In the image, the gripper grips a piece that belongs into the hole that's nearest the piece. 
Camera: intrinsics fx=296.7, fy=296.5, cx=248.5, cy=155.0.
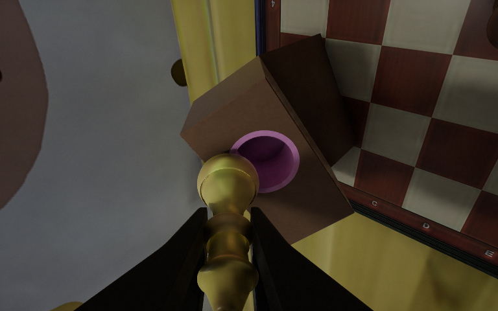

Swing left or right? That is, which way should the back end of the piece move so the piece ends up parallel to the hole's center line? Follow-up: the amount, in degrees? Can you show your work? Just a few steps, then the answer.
Leading end at (228, 177)
50 mm back along its center line: (228, 274)
If it were straight, that would be at (223, 272)
The difference has a component of 4.6 px right
At about 3.49 px/mm, that's 4.6 / 3.49 = 1.3 mm
Its back end leans asin(1.3 / 50) = 1° that way, so its leading end points left
Final answer: Left, 1 degree

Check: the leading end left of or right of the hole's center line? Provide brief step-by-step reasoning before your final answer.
Leading end at (228, 177), hole at (263, 163)
Gap along the axis ≈ 3.4 mm
Pushed straight in, it lands at (228, 173)
Its miss has a component of 35.2 px left
Scale that way ≈ 2.27 px/mm
Offset = 35.2 / 2.27 = 15.5 mm
Final answer: Left

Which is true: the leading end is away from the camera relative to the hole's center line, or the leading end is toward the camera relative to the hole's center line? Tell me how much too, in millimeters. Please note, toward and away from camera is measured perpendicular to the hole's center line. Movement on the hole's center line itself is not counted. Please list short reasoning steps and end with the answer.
Leading end at (228, 177), hole at (263, 163)
Gap along the axis ≈ 3.4 mm
Pushed straight in, it lands at (228, 173)
Its miss has a component of 8.1 px away from the camera
Scale that way ≈ 1.94 px/mm
Offset = 8.1 / 1.94 = 4.2 mm
Final answer: Away, 4.2 mm
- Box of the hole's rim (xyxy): [233, 135, 293, 188]
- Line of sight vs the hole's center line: 31 degrees
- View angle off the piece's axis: 34 degrees
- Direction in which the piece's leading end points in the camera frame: [-0.06, -0.50, 0.86]
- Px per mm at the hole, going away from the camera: 2.0
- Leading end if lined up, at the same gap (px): (264, 167)
